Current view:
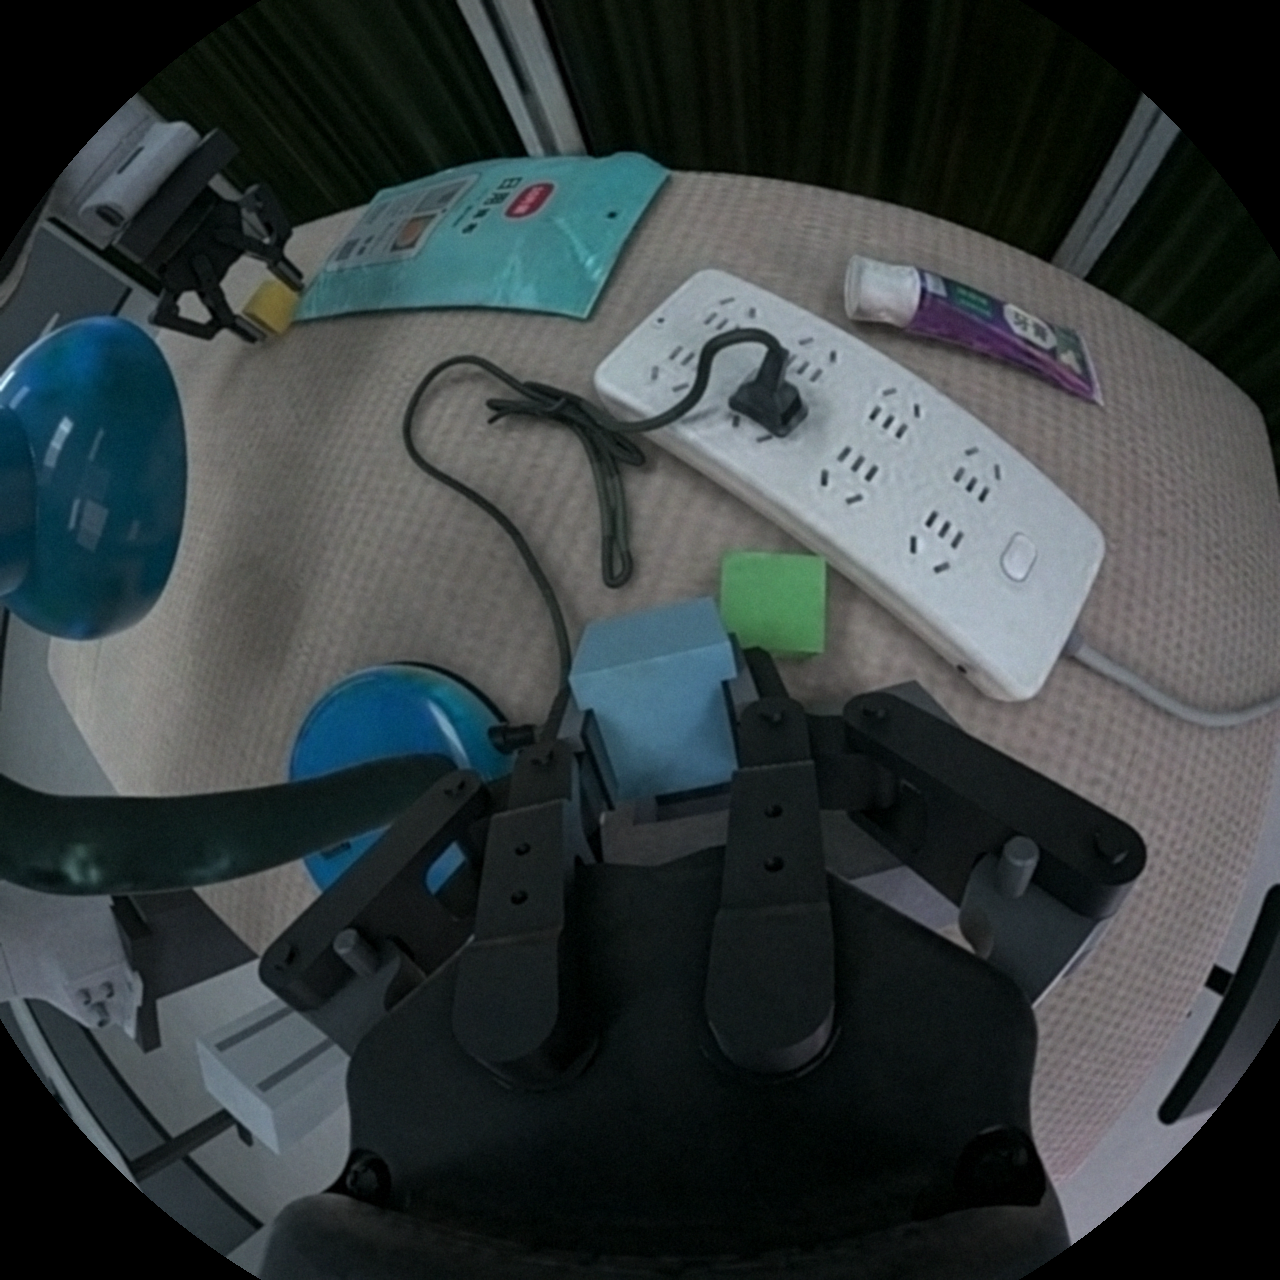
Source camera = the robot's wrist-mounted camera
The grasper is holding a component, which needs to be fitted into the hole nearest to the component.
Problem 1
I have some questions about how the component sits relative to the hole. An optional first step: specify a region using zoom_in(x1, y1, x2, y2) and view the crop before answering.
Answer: zoom_in(470, 470, 900, 900)
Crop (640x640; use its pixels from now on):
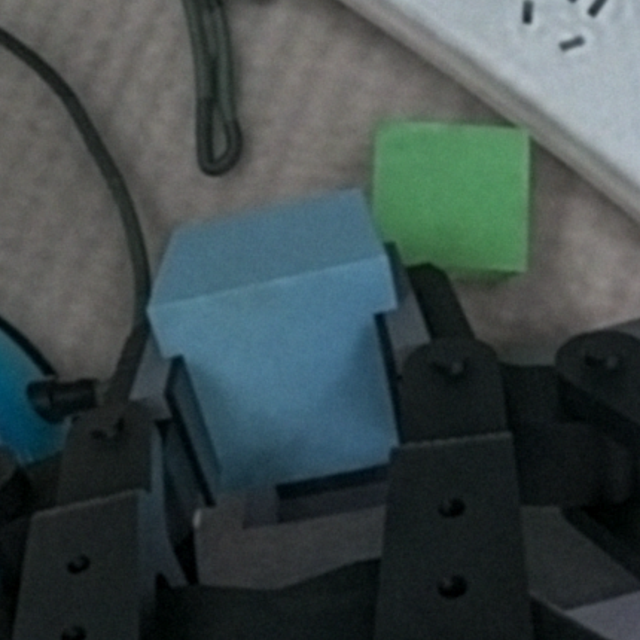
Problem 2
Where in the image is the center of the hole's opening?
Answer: [340, 457]
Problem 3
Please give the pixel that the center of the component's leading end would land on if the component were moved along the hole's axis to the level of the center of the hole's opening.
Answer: [329, 482]
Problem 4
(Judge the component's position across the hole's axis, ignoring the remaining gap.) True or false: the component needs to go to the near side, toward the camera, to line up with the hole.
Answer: False
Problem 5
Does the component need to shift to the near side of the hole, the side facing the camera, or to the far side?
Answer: far
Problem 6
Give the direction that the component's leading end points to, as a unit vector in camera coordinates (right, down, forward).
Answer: [0.23, 0.90, 0.36]
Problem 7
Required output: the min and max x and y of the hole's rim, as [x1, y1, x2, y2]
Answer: [241, 393, 446, 530]
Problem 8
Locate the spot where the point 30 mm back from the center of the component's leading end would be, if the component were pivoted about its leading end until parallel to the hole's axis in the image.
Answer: [271, 267]
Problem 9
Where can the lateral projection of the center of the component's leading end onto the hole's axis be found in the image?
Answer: [324, 394]
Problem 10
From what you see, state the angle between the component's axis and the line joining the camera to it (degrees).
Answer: 56°
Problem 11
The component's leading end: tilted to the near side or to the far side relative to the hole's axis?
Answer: Far side
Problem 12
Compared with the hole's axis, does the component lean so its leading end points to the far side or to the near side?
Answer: Far side
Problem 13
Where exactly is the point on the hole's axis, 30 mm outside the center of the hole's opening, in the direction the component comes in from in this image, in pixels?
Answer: [306, 323]
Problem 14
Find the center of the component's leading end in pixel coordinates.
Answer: [312, 418]
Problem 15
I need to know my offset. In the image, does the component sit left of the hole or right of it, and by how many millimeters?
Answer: Left of it, 3.3 mm
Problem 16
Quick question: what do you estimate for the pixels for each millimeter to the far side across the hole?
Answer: 2.8
